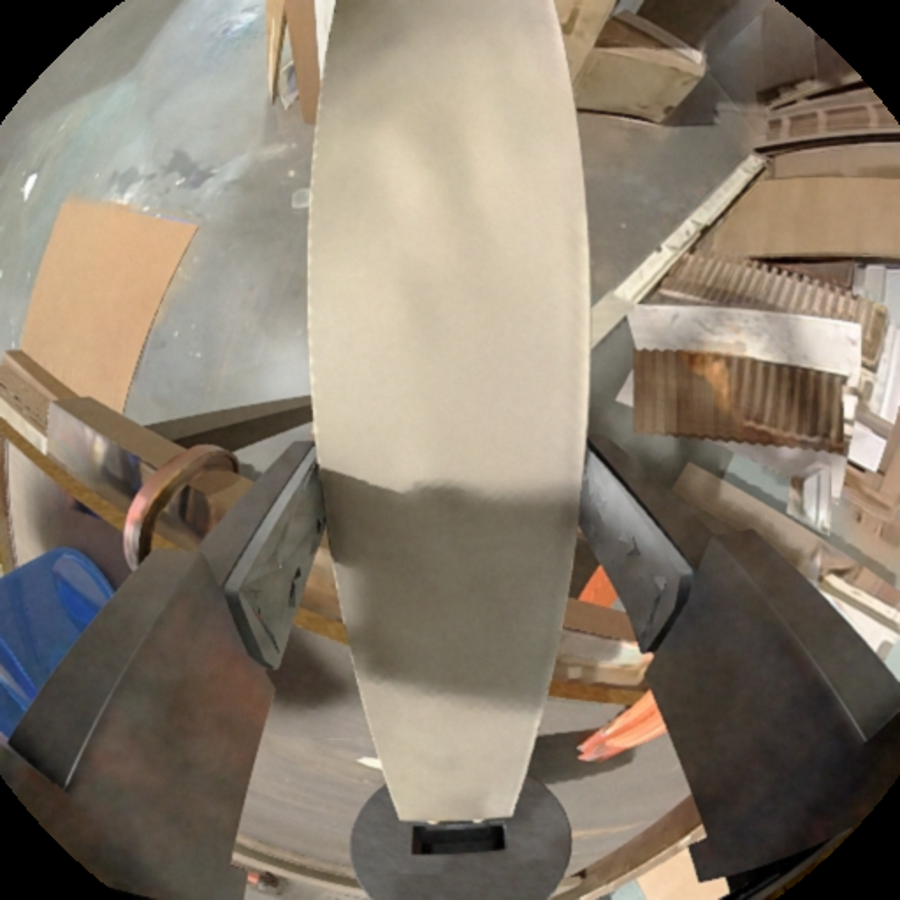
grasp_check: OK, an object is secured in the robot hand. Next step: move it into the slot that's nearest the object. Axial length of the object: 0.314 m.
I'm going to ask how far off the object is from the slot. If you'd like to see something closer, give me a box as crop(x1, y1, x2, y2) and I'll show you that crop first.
crop(230, 440, 690, 900)
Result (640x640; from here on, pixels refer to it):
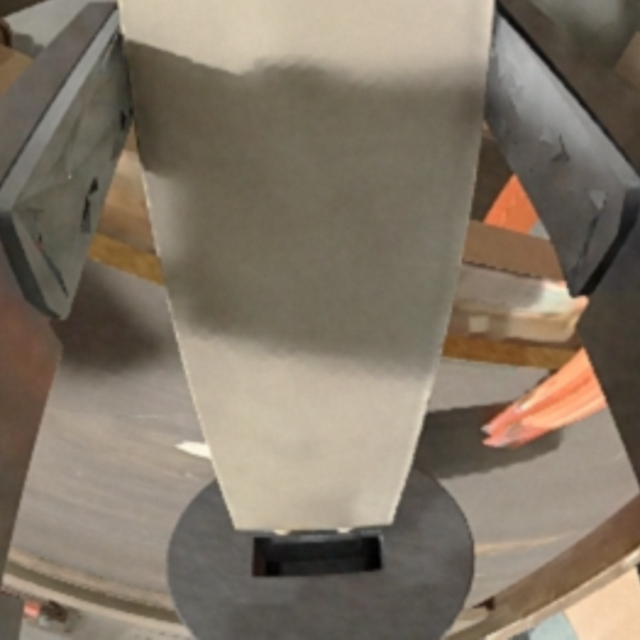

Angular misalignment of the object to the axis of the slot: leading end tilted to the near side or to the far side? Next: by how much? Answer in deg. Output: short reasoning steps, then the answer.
Leading end at (313, 523)
50 mm back along its center line: (312, 464)
If it were straight, that would be at (297, 452)
The difference has a component of 13.1 px to the near side
At about 2.98 px/mm, that's 13.1 / 2.98 = 4.4 mm
Its tail end leans asin(4.4 / 50) = 5° that way, so its leading end points to the far side
=> far side, 5 degrees

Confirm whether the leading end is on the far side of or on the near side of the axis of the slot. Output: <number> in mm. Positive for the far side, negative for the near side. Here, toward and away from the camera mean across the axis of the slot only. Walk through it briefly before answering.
Leading end at (313, 523), slot at (317, 555)
Gap along the axis ≈ 46.4 mm
Pushed straight in, it lands at (323, 565)
Its miss has a component of 11.2 px to the near side
Scale that way ≈ 2.07 px/mm
Offset = 11.2 / 2.07 = 5.4 mm
=> -5.4

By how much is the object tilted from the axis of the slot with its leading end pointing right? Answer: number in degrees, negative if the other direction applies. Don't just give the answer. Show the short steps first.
Leading end at (313, 523)
50 mm back along its center line: (312, 464)
If it were straight, that would be at (297, 452)
The difference has a component of 12.7 px right
At about 3.9 px/mm, that's 12.7 / 3.9 = 3.3 mm
Its tail end leans asin(3.3 / 50) = 4° that way, so its leading end points left
=> -4

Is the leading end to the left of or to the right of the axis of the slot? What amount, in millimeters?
right, 1.1 mm
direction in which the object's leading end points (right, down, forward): [0.01, 0.96, 0.26]
